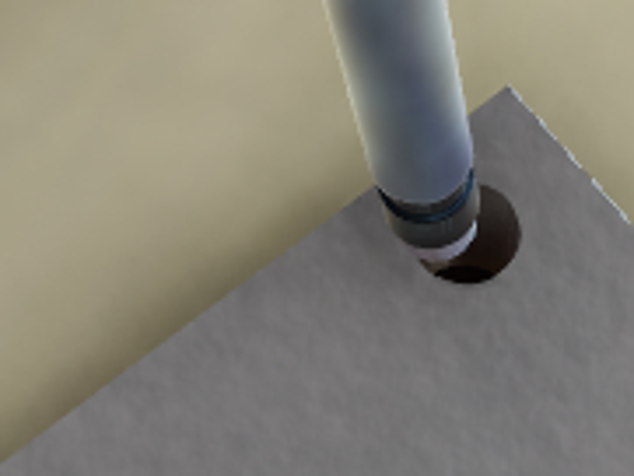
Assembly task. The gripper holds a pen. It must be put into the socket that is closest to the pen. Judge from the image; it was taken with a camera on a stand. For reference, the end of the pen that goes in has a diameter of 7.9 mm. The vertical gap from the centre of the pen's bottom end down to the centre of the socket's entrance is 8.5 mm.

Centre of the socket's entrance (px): (465, 232)
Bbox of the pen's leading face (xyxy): [396, 187, 476, 263]
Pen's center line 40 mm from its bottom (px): (394, 43)
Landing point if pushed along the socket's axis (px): (436, 260)

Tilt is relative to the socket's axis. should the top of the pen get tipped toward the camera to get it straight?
no

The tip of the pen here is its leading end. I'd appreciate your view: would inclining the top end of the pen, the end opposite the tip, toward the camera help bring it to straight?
No

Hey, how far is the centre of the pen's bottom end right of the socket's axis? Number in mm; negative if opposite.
-2.3

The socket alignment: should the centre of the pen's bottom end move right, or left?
Right

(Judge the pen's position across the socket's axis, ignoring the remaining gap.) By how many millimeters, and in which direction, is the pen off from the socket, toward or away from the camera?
2.5 mm toward the camera

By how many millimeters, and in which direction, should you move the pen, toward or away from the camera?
2.5 mm away from the camera

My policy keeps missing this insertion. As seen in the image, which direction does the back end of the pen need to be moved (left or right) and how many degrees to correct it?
Right, 4 degrees

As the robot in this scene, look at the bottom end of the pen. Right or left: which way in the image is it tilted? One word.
right
